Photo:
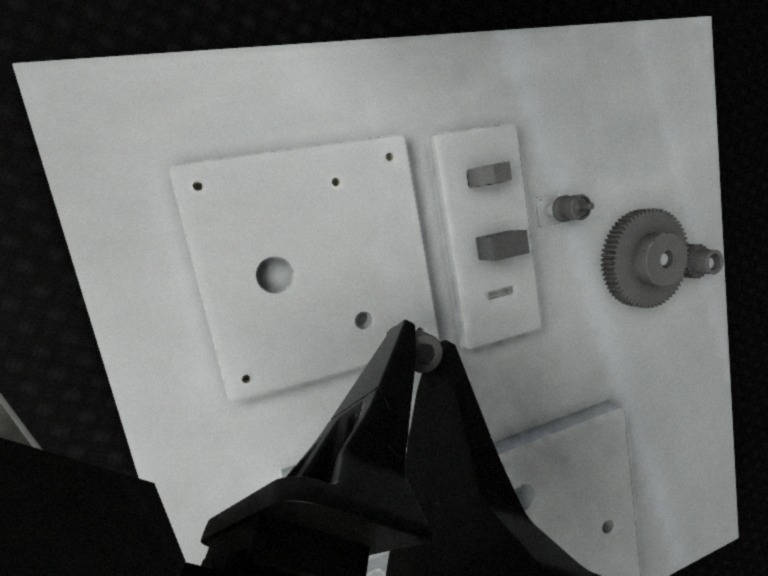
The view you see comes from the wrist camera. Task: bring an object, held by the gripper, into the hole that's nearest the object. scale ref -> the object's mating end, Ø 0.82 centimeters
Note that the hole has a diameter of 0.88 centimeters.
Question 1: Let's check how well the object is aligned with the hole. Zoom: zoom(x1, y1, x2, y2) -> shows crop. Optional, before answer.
zoom(320, 230, 450, 360)
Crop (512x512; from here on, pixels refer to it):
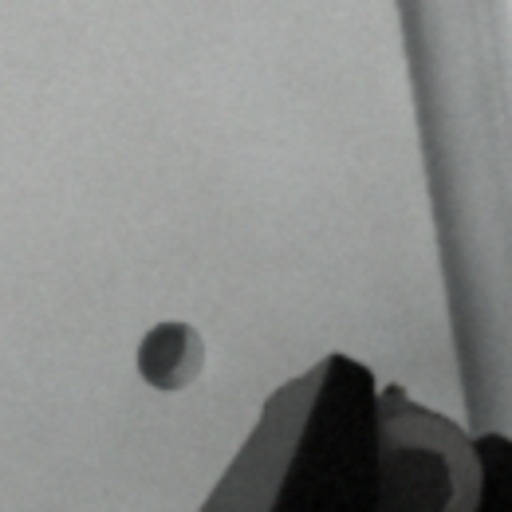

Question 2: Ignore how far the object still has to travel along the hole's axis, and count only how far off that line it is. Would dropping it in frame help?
Yes

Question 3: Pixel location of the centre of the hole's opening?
[172, 356]

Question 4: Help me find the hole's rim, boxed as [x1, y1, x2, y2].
[138, 321, 205, 390]

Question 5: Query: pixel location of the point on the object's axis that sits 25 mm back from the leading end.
[400, 480]

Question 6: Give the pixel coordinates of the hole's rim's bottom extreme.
[172, 390]

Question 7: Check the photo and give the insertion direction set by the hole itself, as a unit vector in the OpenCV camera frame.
[-0.31, -0.11, 0.95]

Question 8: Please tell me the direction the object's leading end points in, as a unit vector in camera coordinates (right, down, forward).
[-0.32, -0.11, 0.94]

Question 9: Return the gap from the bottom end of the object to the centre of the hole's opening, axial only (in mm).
54.9 mm

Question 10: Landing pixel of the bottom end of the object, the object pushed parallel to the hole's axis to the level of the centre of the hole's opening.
[155, 328]

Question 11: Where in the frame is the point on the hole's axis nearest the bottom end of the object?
[320, 453]
